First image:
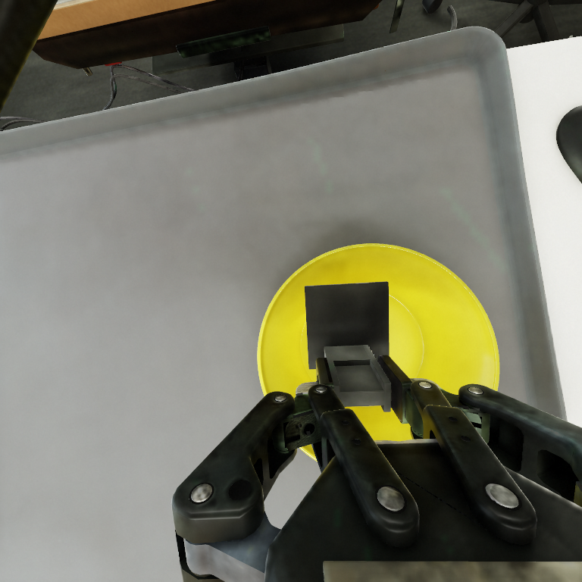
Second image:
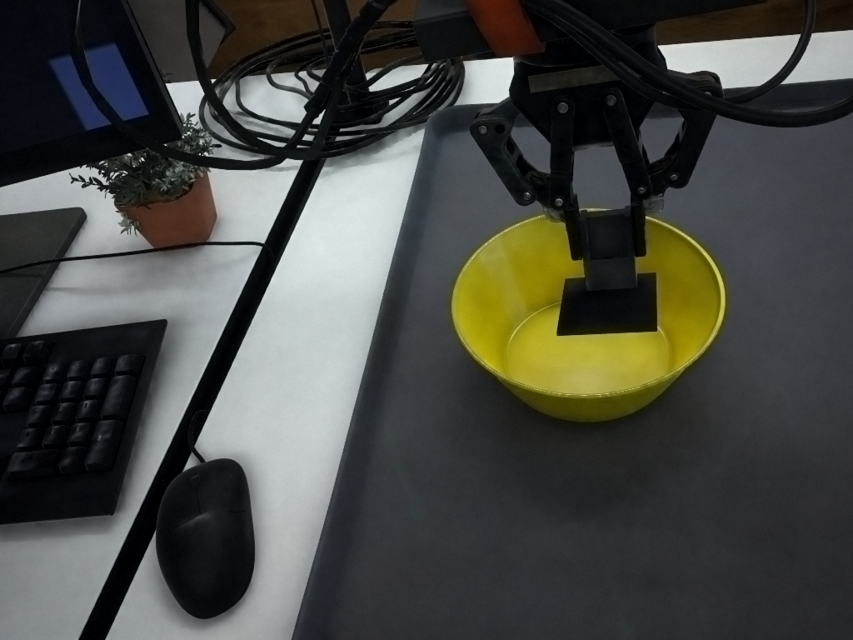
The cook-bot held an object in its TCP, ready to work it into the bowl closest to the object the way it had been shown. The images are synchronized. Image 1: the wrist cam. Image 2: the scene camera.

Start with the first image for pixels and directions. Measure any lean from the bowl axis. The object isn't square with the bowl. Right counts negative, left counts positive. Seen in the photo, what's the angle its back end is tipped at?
-6°
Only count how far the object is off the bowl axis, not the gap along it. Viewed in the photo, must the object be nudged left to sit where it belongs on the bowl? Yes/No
No
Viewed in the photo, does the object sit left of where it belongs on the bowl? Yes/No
Yes
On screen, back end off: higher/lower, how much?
Lower, 16°
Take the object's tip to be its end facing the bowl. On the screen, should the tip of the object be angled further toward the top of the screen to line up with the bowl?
No
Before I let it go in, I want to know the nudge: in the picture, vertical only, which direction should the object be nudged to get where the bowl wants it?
Down
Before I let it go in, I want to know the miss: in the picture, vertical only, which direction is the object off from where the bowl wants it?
Up
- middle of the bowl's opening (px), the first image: (370, 359)
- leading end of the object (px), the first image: (346, 324)
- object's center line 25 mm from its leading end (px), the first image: (353, 338)
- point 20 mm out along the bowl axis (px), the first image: (375, 365)
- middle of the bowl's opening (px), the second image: (583, 291)
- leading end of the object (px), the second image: (608, 308)
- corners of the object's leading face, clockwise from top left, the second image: (566, 289), (656, 283), (657, 331), (556, 336)
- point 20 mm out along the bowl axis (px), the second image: (582, 269)
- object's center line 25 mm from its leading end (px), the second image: (604, 273)
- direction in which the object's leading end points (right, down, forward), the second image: [0.20, 0.86, 0.46]
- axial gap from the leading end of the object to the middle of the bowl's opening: 12 mm
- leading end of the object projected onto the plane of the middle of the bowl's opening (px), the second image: (608, 321)
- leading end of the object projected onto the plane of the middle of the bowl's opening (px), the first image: (345, 323)
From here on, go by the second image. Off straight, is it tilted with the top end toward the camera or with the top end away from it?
Top away
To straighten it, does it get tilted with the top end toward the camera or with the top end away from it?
Top toward
